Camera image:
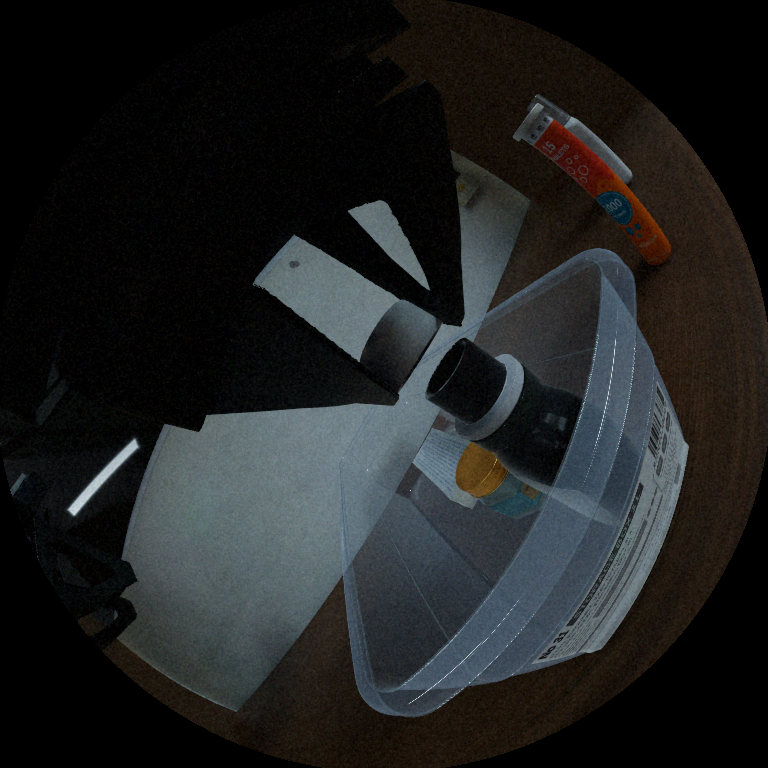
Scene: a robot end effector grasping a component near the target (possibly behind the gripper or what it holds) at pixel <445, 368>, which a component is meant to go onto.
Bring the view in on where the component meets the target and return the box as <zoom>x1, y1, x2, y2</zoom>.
<zoom>360, 280, 500, 420</zoom>
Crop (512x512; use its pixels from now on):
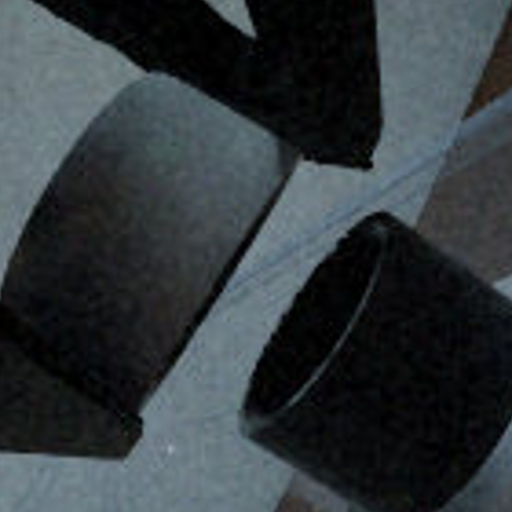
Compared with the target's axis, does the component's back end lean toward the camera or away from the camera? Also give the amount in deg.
Away, 11°
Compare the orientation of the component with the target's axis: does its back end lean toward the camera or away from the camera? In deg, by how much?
Away, 11°
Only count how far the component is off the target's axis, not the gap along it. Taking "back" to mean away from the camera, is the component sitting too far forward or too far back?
too far back
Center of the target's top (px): [313, 322]
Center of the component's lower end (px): [220, 285]
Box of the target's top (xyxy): [238, 210, 393, 439]
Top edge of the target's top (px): [385, 208]
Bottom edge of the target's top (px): [239, 435]
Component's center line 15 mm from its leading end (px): [89, 203]
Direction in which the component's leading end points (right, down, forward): [0.84, 0.54, -0.10]
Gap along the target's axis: 5.8 mm
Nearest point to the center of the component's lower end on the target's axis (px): [255, 284]
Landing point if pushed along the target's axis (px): [270, 317]
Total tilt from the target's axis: 11°
